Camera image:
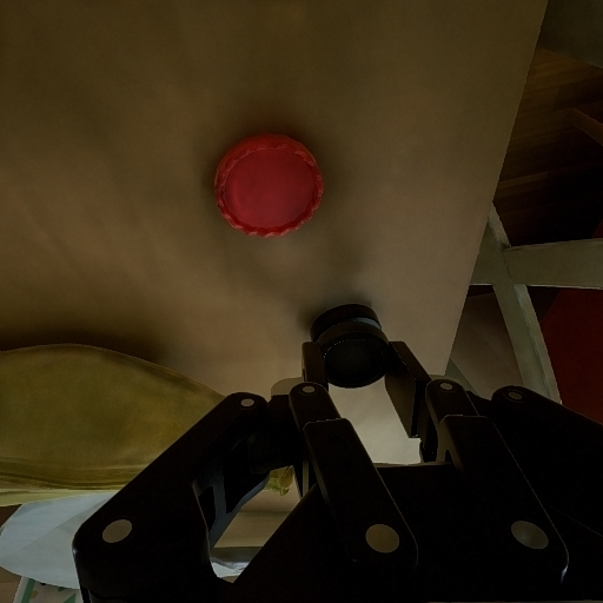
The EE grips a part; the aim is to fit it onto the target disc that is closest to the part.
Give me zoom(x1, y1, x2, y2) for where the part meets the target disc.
zoom(270, 260, 410, 400)
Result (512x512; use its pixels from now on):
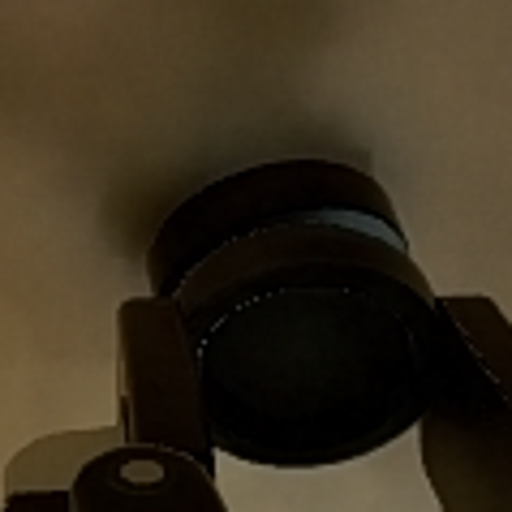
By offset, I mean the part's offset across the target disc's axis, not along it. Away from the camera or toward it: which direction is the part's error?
Toward the camera.
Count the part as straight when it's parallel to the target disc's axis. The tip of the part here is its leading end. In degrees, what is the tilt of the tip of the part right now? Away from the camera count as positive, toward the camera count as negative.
+15°
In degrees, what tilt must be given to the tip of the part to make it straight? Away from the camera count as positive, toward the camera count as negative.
-15°
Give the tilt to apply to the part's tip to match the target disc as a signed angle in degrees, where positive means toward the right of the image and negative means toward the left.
-6°
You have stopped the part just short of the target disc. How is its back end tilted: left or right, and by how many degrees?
Left, 6°
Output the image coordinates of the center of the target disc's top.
(285, 291)
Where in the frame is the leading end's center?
(299, 327)
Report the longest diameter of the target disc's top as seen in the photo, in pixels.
261 px
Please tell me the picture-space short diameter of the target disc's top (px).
148 px
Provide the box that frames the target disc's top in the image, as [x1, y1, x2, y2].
[158, 205, 411, 367]
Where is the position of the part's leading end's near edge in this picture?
(270, 224)
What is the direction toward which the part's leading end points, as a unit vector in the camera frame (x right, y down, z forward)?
[-0.01, -0.58, 0.82]
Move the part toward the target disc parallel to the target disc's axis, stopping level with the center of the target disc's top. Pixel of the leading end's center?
(282, 275)
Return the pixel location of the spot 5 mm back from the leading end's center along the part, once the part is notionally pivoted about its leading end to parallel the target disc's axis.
(311, 363)
